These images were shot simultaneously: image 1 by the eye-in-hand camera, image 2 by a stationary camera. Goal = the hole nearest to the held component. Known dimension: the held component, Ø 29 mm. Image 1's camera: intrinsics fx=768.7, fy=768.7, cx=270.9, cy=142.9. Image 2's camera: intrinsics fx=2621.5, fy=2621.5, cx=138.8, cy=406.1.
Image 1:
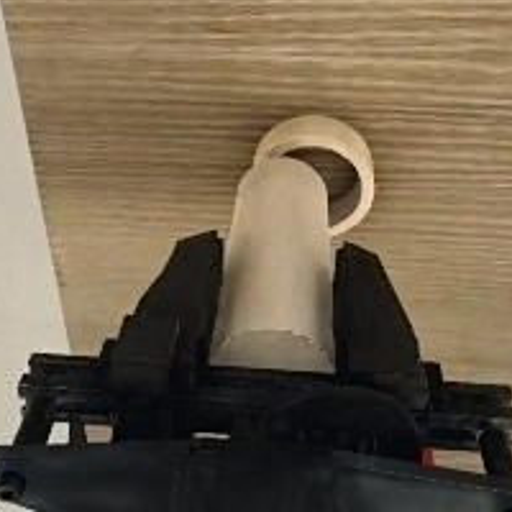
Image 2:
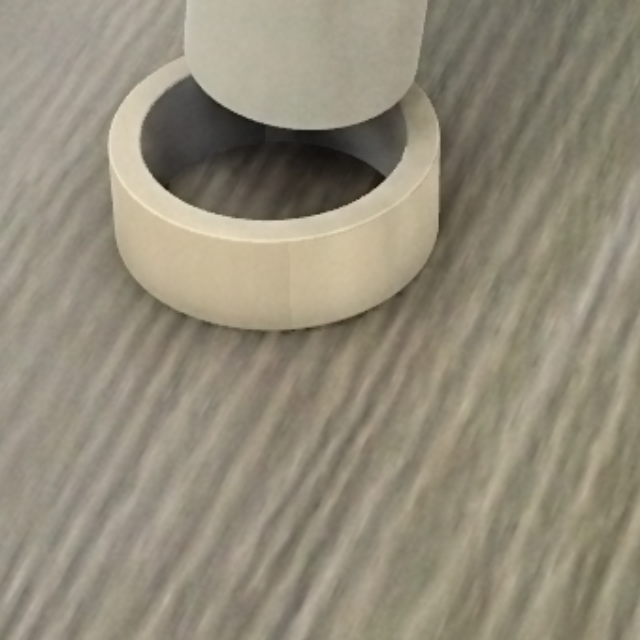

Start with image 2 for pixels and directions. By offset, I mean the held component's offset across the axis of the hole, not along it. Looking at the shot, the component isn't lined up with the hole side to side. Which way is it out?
Right

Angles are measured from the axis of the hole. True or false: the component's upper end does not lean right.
false

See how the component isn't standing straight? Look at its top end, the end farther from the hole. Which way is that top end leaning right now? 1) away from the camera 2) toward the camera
2

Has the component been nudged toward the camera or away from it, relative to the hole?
Away from it

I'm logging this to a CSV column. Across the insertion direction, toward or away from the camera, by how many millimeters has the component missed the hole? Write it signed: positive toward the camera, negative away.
-8.9
